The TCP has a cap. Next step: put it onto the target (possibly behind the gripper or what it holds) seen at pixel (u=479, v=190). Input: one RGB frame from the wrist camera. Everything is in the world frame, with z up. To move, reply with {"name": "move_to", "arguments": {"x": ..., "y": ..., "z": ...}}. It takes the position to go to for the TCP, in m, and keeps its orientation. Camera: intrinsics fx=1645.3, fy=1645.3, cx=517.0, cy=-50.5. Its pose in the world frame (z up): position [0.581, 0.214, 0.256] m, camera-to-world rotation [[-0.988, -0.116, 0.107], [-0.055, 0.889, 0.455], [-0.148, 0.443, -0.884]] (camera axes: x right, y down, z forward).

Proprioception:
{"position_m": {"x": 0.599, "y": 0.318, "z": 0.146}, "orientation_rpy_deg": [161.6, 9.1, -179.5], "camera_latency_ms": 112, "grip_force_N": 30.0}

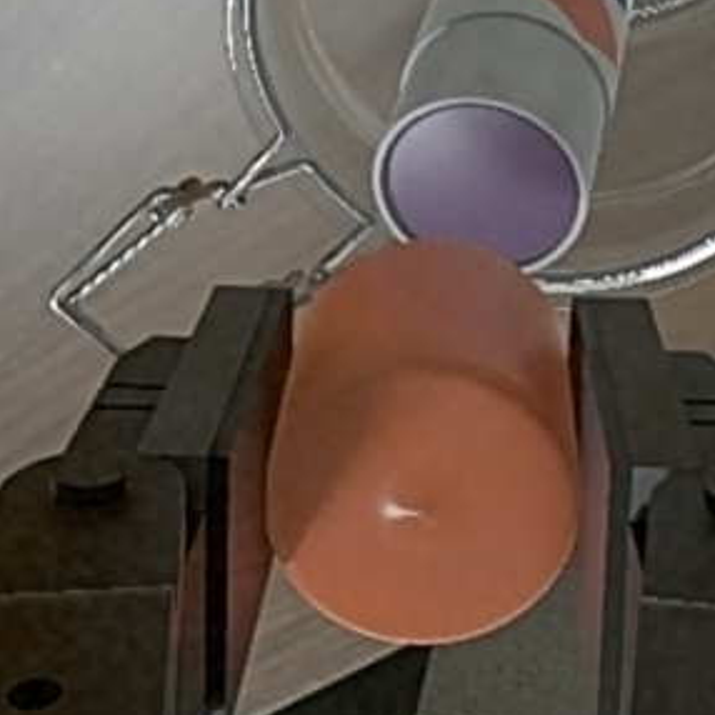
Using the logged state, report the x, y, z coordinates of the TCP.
{"x": 0.599, "y": 0.318, "z": 0.146}

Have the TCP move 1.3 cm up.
{"name": "move_to", "arguments": {"x": 0.599, "y": 0.318, "z": 0.159}}

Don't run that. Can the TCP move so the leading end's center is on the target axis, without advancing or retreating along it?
{"name": "move_to", "arguments": {"x": 0.599, "y": 0.318, "z": 0.146}}
